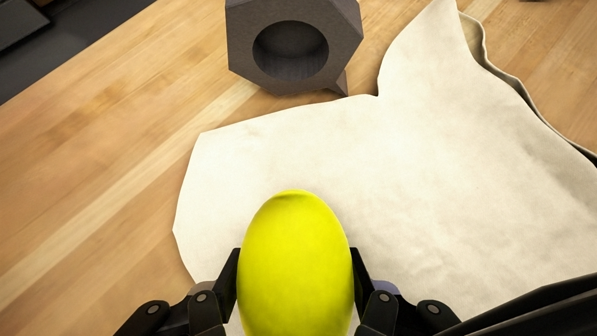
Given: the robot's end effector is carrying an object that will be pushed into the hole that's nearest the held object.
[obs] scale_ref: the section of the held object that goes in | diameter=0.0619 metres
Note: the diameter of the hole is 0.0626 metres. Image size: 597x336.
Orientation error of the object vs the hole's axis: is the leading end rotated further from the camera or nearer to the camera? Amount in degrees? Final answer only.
6 deg nearer
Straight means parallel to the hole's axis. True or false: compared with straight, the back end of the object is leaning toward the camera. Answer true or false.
false
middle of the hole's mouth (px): [290, 55]
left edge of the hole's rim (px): [252, 55]
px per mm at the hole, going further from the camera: 0.9
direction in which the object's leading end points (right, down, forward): [-0.03, -0.98, 0.20]
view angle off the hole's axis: 46 deg
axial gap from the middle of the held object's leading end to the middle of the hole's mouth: 112.2 mm
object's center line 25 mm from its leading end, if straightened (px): [294, 227]
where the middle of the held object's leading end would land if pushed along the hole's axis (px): [290, 55]
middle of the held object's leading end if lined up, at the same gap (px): [293, 188]
